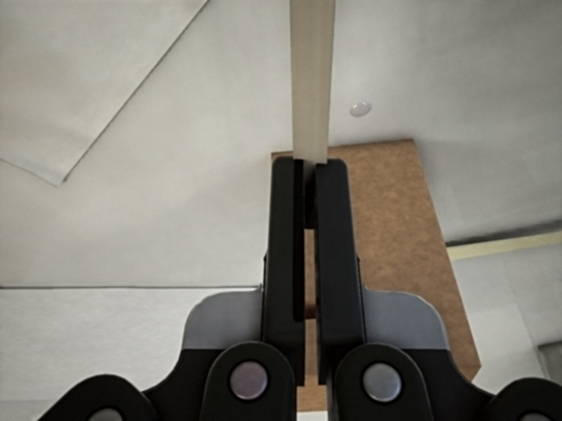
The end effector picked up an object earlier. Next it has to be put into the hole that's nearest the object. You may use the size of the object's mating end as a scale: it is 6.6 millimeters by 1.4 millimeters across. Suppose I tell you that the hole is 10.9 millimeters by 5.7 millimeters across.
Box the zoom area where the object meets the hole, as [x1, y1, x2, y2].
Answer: [180, 110, 410, 340]
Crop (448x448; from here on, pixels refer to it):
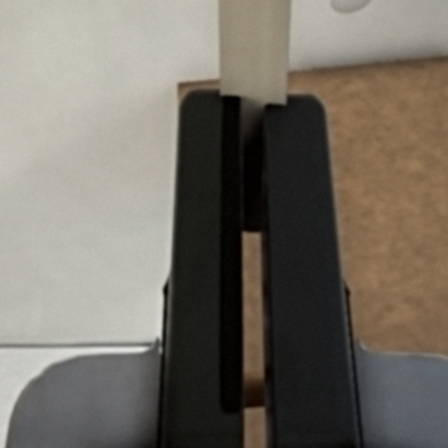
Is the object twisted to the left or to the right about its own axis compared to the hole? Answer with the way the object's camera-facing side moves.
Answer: left
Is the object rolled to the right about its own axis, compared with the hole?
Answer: no
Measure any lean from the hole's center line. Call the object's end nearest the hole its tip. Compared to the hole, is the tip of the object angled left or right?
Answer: Left.
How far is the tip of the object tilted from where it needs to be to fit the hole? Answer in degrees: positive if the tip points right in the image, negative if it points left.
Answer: -5°
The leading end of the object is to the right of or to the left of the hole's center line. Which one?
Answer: right
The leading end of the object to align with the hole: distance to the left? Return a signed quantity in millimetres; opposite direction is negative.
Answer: 1.0
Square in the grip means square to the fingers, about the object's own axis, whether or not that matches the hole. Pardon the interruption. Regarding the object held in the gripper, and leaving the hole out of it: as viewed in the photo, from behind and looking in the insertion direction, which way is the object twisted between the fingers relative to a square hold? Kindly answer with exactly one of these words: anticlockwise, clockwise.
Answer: clockwise
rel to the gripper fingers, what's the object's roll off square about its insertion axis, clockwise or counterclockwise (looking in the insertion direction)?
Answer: clockwise
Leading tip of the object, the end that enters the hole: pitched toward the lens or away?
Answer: Toward the lens
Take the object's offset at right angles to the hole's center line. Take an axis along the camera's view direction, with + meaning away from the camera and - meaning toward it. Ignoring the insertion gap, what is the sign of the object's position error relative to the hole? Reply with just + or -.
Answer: +
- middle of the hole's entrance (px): (263, 389)
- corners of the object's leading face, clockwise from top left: (228, 223), (275, 226), (274, 235), (227, 231)
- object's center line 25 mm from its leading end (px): (254, 65)
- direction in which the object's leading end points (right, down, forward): [0.03, 0.66, 0.75]
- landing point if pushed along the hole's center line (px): (266, 363)
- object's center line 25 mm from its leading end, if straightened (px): (233, 76)
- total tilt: 6°
